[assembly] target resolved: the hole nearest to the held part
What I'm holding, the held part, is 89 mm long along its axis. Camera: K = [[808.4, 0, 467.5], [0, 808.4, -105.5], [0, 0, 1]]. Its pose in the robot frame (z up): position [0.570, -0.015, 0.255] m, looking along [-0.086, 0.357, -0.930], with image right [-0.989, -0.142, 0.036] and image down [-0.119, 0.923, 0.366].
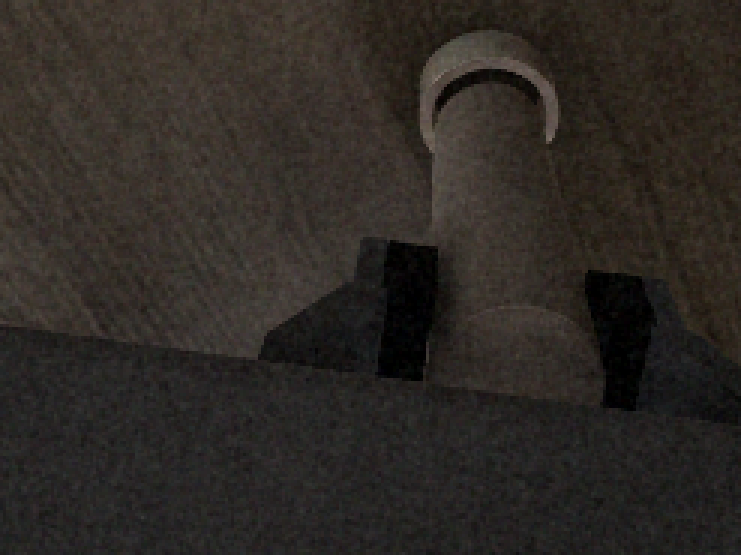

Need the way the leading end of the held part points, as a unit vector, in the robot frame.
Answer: [-0.04, 0.18, -0.98]
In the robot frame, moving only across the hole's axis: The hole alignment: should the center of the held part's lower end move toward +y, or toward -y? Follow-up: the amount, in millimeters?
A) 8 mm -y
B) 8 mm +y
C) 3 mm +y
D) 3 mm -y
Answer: C
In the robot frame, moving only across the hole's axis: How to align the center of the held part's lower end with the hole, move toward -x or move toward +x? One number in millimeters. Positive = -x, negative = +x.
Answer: +1
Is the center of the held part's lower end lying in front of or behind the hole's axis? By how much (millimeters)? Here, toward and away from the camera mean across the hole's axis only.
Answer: 3 mm in front
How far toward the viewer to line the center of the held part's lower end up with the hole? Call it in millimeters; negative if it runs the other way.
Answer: -3
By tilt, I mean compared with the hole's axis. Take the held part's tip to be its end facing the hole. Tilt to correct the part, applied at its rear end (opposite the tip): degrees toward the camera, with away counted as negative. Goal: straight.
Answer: -11°
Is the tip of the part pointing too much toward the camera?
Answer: No
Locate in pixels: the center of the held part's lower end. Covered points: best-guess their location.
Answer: (488, 132)
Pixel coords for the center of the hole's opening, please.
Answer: (488, 117)
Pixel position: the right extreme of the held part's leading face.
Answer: (543, 126)
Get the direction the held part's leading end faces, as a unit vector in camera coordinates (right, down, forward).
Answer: [-0.02, -0.19, 0.98]
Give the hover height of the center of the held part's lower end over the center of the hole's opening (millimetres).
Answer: 10
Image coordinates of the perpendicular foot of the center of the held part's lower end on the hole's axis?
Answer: (491, 141)
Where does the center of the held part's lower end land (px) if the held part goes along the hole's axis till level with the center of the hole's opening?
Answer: (486, 108)
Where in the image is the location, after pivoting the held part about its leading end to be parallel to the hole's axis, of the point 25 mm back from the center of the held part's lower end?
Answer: (495, 197)
